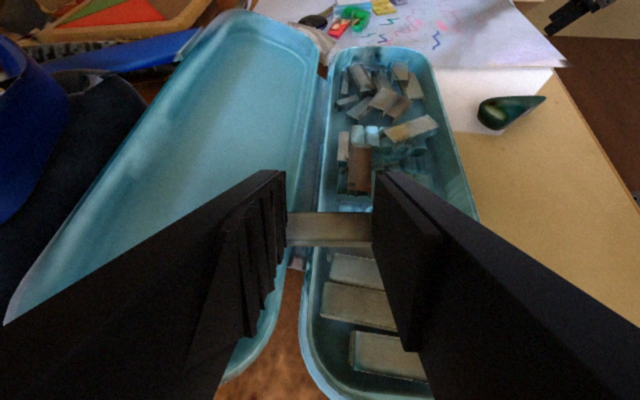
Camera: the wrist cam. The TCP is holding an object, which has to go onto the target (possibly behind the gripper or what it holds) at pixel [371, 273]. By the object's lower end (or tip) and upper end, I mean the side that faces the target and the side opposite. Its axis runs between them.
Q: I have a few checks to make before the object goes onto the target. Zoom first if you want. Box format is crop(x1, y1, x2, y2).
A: crop(230, 120, 510, 400)
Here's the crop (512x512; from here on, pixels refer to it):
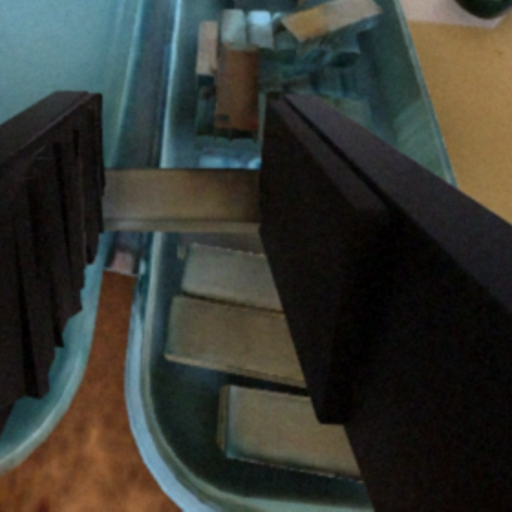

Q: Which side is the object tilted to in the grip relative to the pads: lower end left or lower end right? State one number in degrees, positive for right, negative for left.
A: 0

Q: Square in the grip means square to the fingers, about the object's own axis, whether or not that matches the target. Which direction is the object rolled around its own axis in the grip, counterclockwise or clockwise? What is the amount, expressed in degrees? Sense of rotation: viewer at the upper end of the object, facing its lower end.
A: 1° counterclockwise

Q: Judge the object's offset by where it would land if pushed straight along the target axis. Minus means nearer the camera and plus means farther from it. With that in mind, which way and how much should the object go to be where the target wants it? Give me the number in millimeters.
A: -8 mm

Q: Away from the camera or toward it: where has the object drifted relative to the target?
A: Away from it

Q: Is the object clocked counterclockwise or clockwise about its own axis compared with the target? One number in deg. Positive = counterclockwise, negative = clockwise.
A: +9

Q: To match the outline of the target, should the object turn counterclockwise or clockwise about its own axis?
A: Clockwise
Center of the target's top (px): [259, 279]
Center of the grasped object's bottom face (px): [180, 205]
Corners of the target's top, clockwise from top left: [187, 240], [338, 265], [339, 323], [178, 293]
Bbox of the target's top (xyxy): [178, 240, 339, 323]
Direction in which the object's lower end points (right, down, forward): [0.03, 0.51, 0.86]
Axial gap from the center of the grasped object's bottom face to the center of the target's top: 7 mm
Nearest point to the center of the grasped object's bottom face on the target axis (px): [265, 271]
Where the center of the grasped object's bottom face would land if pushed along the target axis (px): [180, 217]
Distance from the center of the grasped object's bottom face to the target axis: 22 mm
